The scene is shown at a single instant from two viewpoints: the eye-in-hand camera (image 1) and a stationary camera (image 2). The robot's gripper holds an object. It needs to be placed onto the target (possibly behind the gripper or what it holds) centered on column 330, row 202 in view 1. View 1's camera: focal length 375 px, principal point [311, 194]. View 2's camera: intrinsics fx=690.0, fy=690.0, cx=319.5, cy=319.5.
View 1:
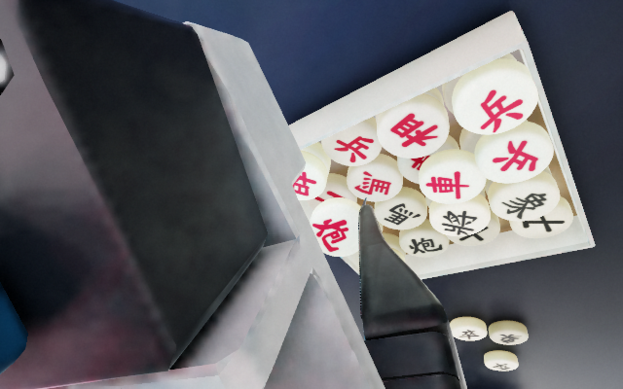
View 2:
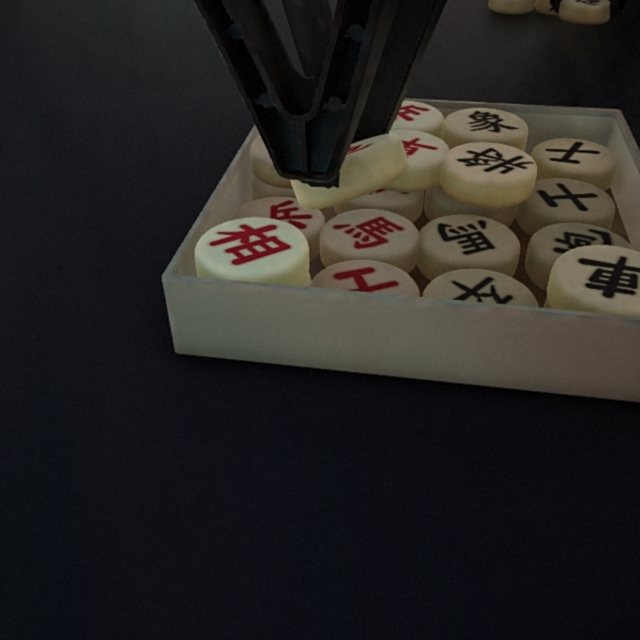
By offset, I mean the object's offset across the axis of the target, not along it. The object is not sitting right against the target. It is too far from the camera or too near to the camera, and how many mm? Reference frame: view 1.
Too near to the camera, by 9 mm.

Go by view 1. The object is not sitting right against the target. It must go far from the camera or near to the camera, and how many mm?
Far from the camera, by 9 mm.

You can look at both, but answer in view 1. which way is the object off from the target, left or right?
right

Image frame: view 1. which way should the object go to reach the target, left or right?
left

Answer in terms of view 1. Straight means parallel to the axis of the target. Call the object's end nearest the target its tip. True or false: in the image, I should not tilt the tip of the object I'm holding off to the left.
False

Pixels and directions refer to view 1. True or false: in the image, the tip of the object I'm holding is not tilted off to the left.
True

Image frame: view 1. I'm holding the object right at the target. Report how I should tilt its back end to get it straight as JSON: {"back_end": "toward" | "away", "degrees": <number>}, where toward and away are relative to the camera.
{"back_end": "away", "degrees": 27}

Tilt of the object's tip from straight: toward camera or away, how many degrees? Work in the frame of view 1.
Away, 27°
